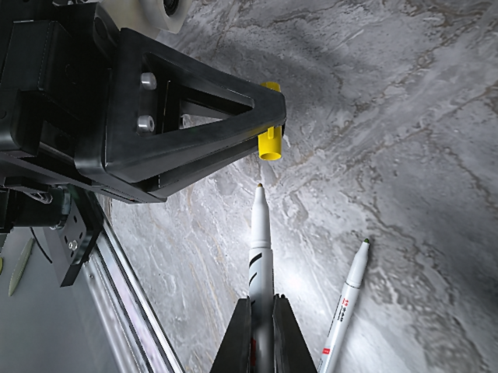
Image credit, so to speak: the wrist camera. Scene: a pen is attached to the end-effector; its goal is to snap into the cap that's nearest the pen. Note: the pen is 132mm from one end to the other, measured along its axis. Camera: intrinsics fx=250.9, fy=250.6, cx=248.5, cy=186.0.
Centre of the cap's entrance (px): (270, 156)
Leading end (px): (260, 183)
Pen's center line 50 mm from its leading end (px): (261, 295)
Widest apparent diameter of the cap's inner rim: 19 px
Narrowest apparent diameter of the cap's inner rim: 7 px
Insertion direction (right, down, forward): [0.00, -0.97, 0.25]
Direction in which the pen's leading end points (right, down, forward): [0.01, -0.89, 0.46]
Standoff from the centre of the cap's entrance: 13.7 mm
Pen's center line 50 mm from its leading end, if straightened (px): (261, 294)
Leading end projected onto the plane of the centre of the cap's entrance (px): (259, 156)
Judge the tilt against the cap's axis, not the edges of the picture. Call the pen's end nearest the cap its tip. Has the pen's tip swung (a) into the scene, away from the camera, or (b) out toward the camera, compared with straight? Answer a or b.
a
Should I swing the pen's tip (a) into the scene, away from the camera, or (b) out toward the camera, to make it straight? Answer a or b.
b
